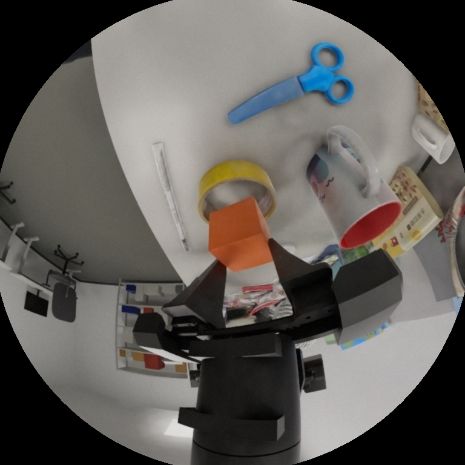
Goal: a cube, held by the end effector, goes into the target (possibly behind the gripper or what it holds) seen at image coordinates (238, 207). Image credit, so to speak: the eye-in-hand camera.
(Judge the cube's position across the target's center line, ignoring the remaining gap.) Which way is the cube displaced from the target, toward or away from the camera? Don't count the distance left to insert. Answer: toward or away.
away
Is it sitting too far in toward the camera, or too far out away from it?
Too far out away from it
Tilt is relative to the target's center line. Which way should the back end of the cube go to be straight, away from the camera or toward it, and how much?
Away from the camera, 6 degrees.
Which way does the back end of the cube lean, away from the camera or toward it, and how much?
Toward the camera, 6 degrees.
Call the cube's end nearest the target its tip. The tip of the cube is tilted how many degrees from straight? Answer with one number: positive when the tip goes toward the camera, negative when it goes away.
-6°
